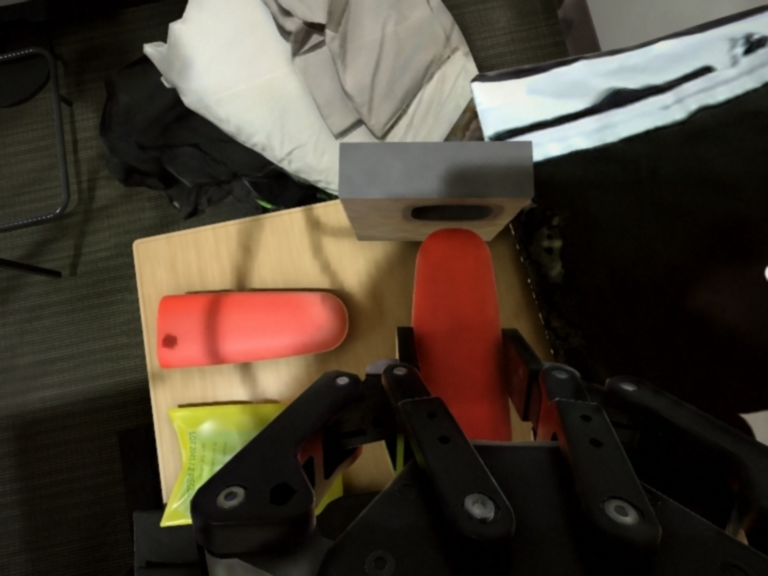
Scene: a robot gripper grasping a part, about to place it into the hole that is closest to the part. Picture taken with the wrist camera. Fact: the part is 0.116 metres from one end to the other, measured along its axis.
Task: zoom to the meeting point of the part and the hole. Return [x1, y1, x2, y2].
[270, 70, 640, 440]
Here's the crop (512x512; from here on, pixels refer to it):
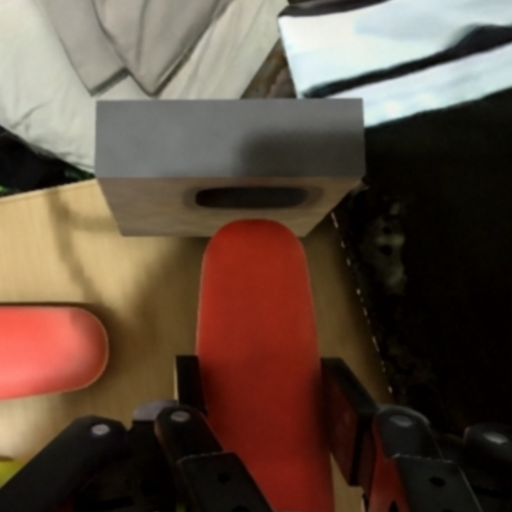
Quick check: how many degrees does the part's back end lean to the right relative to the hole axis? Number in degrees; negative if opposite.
1.1
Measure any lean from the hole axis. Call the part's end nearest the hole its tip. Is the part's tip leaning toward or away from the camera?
It's leaning away from the camera.
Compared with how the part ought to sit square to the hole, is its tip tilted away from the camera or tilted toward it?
Away from the camera
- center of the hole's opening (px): (250, 198)
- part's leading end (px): (251, 224)
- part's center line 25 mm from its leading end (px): (253, 294)
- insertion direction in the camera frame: [0.01, -0.99, 0.12]
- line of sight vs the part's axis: 67.5°
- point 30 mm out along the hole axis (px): (251, 284)
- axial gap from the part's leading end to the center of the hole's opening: 9 mm
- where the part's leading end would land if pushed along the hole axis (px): (251, 199)
